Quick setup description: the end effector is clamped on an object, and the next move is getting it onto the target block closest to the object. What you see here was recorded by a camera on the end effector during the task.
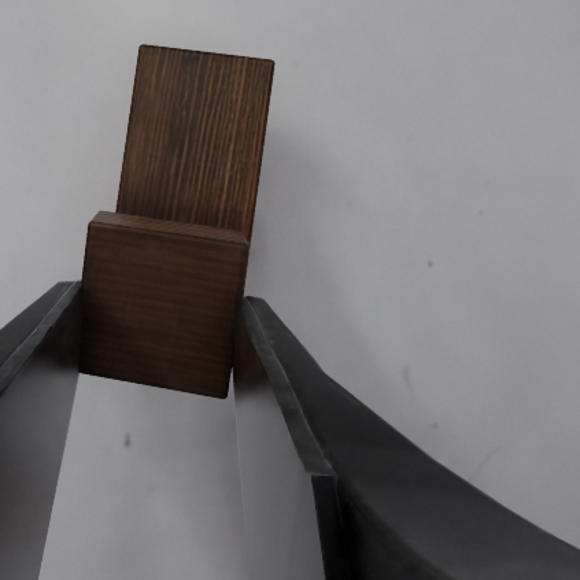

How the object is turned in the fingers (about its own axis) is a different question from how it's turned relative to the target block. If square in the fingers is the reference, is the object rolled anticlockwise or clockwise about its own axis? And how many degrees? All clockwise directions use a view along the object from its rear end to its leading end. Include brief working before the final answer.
Across its leading end, its midline runs from (89, 278) to (233, 301)
Square in the fingers, that would run from (89, 285) to (234, 294)
So it's rolled about 6° clockwise
Answer: 6 degrees clockwise
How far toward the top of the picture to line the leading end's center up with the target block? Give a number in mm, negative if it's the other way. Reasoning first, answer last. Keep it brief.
Leading end at (160, 289), target block at (188, 186)
Gap along the axis ≈ 6.2 mm
Pushed straight on, it lands at (159, 285)
Its miss has a component of 99.5 px toward the bottom of the picture
Scale that way ≈ 4.61 px/mm
Offset = 99.5 / 4.61 = 21.6 mm
Answer: 21.6
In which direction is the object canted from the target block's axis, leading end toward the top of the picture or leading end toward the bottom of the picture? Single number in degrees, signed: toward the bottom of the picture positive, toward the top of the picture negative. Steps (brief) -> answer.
Leading end at (160, 289)
10 mm back along its center line: (158, 303)
If it were straight, that would be at (161, 296)
The difference has a component of 7.0 px toward the bottom of the picture
At about 5.22 px/mm, that's 7.0 / 5.22 = 1.3 mm
Its rear end leans asin(1.3 / 10) = 7° that way, so its leading end points toward the top of the picture
Answer: -7
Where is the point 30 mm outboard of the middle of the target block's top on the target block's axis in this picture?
(199, 183)
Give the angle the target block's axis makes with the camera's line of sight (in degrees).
4
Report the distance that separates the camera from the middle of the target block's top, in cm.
14.8 cm
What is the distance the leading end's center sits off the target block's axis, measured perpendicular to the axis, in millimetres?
22.5
